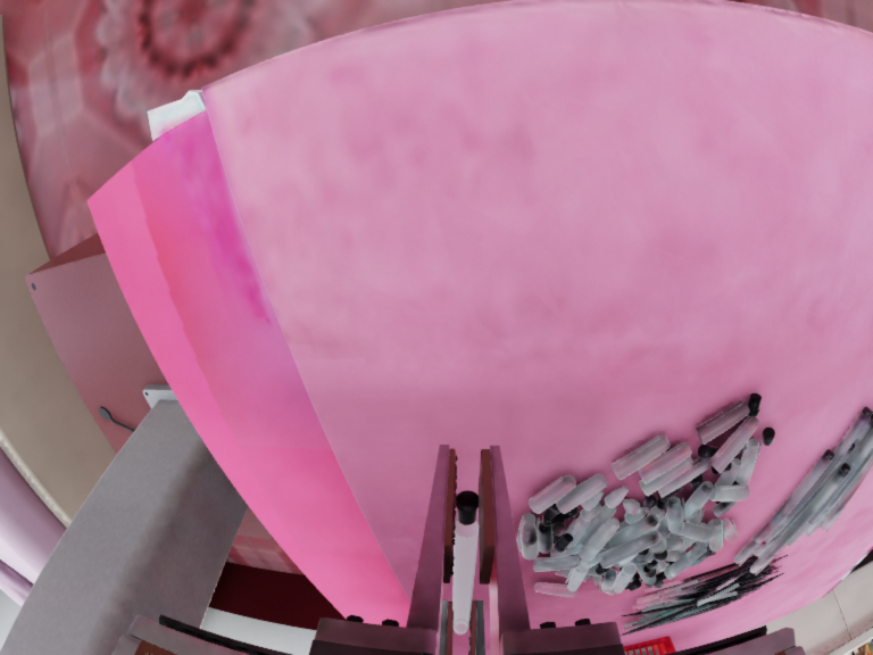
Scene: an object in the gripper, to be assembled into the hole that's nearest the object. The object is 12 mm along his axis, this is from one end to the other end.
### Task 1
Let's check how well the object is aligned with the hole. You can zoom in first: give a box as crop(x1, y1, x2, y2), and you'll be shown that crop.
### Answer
crop(410, 450, 530, 570)
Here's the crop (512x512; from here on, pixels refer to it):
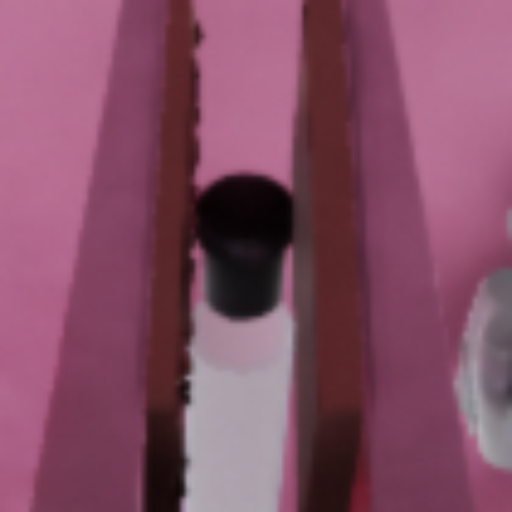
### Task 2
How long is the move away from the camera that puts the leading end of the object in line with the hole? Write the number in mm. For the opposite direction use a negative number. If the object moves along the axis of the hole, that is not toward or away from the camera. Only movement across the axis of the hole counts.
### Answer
-2.5
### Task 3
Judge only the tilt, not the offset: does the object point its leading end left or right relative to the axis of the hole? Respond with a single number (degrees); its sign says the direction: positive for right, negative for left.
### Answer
0
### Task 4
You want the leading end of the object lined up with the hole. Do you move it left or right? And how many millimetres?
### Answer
0.0 mm
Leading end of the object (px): (243, 290)
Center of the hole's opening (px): (240, 329)
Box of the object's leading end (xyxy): [202, 260, 283, 321]
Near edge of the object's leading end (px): (241, 321)
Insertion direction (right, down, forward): [0.03, 0.88, 0.48]
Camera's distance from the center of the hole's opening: 16.5 cm
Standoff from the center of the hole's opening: 2.7 mm
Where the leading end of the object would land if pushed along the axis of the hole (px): (242, 307)
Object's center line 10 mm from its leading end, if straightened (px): (246, 223)
